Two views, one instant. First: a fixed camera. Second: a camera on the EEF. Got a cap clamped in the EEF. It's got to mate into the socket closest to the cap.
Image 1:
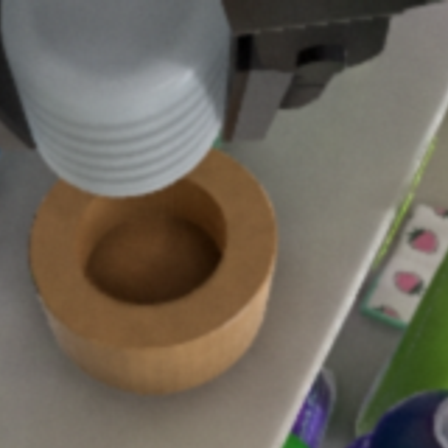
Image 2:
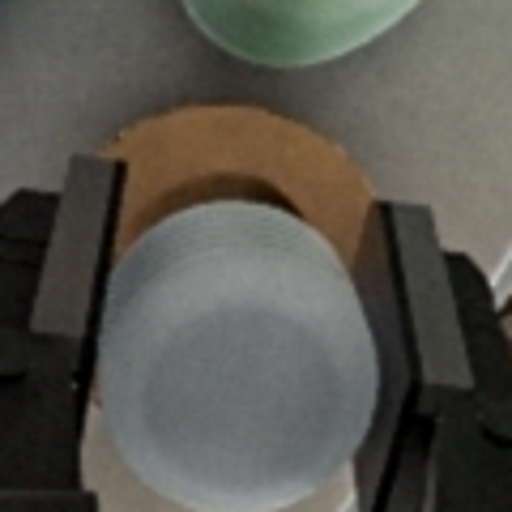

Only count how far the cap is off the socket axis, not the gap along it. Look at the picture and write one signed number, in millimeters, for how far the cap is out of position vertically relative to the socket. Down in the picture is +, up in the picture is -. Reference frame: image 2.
+1.1 mm
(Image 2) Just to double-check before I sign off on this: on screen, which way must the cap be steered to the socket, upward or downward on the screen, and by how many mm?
Upward, 1.1 mm
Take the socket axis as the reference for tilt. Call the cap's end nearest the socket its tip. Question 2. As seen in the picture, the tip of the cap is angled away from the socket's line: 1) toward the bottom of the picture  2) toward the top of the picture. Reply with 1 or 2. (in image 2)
2
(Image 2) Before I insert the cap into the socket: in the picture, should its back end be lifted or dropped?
Lifted
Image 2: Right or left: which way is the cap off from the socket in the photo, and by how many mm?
Left, 1.6 mm
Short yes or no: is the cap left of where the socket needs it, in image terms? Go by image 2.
Yes
